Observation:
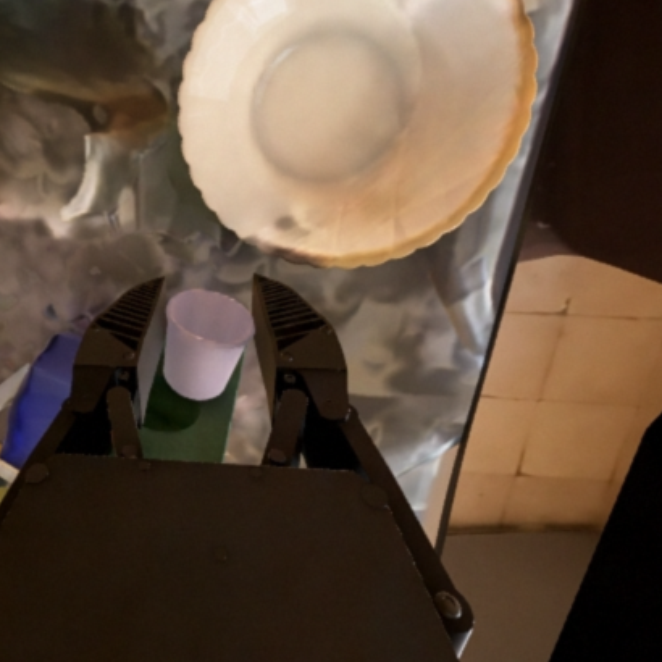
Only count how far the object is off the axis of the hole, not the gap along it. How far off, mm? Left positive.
-13 mm
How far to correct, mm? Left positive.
13 mm
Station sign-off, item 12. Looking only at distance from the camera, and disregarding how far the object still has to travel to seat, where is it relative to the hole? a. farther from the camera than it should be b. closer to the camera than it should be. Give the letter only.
a
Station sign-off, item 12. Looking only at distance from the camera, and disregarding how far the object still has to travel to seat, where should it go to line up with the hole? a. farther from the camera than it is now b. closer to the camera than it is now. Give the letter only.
b
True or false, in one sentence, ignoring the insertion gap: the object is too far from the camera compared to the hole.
True, it is too far from the camera.
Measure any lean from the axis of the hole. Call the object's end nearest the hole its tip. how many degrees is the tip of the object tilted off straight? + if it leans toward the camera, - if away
-8°
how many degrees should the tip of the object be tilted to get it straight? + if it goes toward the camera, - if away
+8°
